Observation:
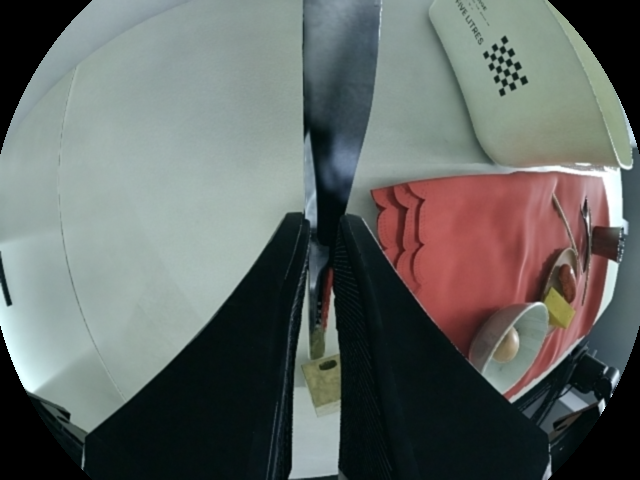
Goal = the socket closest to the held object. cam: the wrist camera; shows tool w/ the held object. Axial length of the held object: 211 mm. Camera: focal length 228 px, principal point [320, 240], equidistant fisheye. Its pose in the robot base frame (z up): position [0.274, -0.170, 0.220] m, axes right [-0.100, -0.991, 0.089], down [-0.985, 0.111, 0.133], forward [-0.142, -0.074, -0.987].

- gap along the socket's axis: 22.3 mm
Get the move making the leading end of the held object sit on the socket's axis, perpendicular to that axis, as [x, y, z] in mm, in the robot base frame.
[0.8, -8.5, -2.1]
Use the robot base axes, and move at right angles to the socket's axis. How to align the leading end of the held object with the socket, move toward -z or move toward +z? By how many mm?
-z, 2.1 mm
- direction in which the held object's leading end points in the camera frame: [-0.03, 0.74, 0.68]
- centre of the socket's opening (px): [328, 365]
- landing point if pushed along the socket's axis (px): [317, 369]
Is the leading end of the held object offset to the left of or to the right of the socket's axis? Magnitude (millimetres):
left, 8.2 mm
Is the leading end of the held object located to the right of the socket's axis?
no
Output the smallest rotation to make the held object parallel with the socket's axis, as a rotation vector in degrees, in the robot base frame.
[-1, 8, 2]
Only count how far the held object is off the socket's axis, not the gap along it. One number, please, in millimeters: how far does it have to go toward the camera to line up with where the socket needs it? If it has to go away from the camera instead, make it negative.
-3.1 mm
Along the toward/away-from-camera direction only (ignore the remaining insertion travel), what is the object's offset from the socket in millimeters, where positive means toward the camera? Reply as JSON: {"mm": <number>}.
{"mm": 3.1}
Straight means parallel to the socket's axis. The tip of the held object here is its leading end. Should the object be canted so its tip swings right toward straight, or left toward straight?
Right
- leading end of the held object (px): [316, 357]
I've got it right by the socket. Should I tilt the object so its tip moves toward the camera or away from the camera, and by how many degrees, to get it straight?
Tip toward the camera, 7°
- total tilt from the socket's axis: 8 degrees
